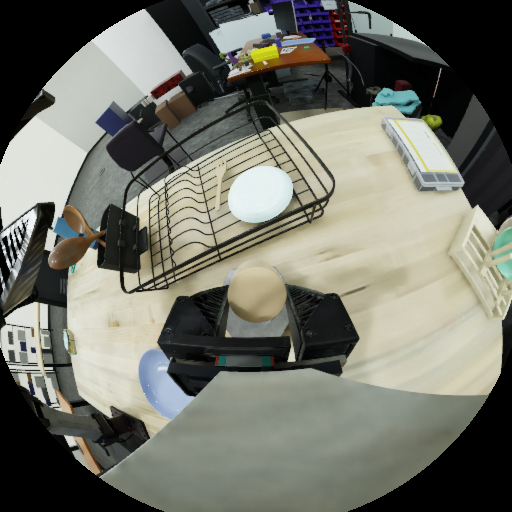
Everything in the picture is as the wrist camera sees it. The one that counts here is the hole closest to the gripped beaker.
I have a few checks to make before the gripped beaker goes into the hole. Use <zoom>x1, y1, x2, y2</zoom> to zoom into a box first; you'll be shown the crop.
<zoom>140, 220, 320, 400</zoom>
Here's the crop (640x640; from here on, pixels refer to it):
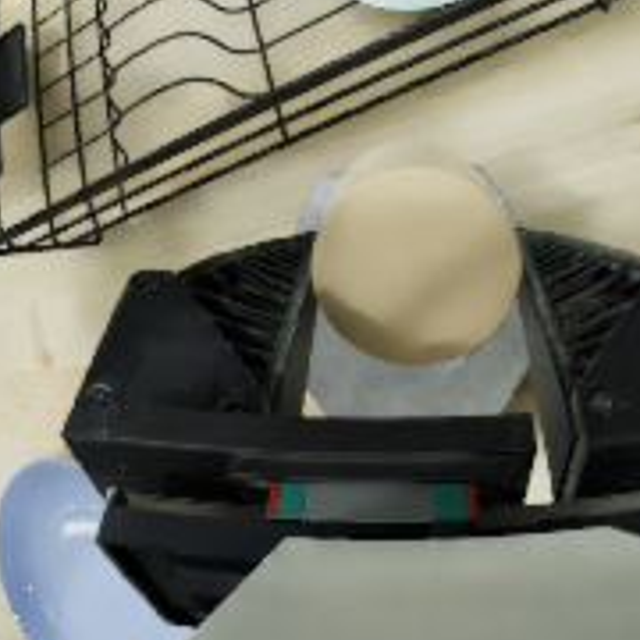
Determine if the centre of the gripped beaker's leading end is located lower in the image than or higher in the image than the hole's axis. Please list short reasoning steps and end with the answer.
Leading end at (411, 220), hole at (410, 308)
Gap along the axis ≈ 13.8 mm
Pushed straight in, it lands at (410, 216)
Its miss has a component of 91.4 px up in the image
Scale that way ≈ 2.6 px/mm
Offset = 91.4 / 2.6 = 35.2 mm
Final answer: higher
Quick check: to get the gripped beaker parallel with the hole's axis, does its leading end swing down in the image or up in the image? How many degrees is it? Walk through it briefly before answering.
Leading end at (411, 220)
50 mm back along its center line: (416, 264)
If it were straight, that would be at (414, 238)
The difference has a component of 25.9 px down in the image
At about 3.51 px/mm, that's 25.9 / 3.51 = 7.4 mm
Its back end leans asin(7.4 / 50) = 9° that way, so its leading end points up in the image
Final answer: 9° down
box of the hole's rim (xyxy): [329, 228, 490, 383]
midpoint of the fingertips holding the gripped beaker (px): (416, 226)
